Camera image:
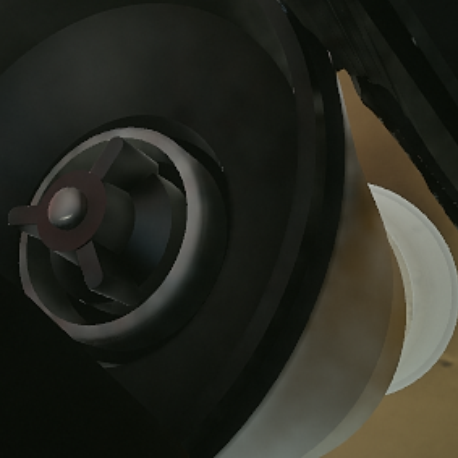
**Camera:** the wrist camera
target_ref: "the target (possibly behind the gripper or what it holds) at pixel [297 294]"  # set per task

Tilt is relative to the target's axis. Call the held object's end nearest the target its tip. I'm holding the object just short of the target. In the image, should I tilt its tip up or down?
Up
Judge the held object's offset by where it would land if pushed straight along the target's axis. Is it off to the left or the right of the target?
left
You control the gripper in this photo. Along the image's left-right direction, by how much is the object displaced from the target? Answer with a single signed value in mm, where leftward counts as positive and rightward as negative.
+3.4 mm
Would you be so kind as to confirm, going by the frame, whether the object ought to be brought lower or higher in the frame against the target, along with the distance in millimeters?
Higher, 1.6 mm
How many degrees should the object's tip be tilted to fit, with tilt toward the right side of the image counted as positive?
-11°
